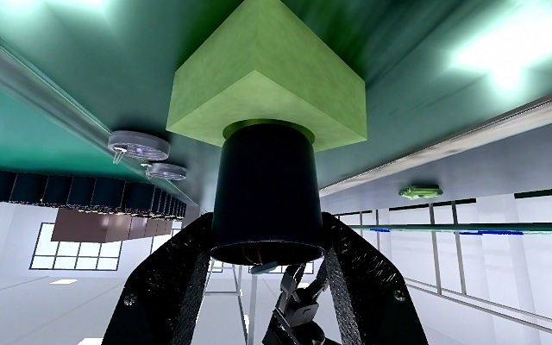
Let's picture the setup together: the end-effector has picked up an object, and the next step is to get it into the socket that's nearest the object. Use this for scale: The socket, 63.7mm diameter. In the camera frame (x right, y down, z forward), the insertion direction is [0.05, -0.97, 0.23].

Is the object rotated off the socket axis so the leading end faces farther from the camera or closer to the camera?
farther
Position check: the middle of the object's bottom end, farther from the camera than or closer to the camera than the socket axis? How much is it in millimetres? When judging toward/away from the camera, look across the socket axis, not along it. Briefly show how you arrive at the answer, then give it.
Leading end at (267, 153), socket at (269, 139)
Gap along the axis ≈ 10.2 mm
Pushed straight in, it lands at (268, 139)
Its miss has a component of 0.3 px farther from the camera
Scale that way ≈ 0.52 px/mm
Offset = 0.3 / 0.52 = 0.6 mm
=> farther, 0.6 mm
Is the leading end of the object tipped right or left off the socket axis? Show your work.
Leading end at (267, 153)
50 mm back along its center line: (267, 222)
If it were straight, that would be at (263, 227)
The difference has a component of 3.8 px right
At about 1.63 px/mm, that's 3.8 / 1.63 = 2.3 mm
Its back end leans asin(2.3 / 50) = 3° that way, so its leading end points left
=> left
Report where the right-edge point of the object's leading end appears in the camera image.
(312, 154)
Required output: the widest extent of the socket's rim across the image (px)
93 px
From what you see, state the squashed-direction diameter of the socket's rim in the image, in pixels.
34 px
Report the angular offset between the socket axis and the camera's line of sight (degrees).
69°
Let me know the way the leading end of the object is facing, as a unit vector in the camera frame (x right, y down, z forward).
[-0.02, -0.86, 0.52]
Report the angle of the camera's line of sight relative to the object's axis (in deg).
54°
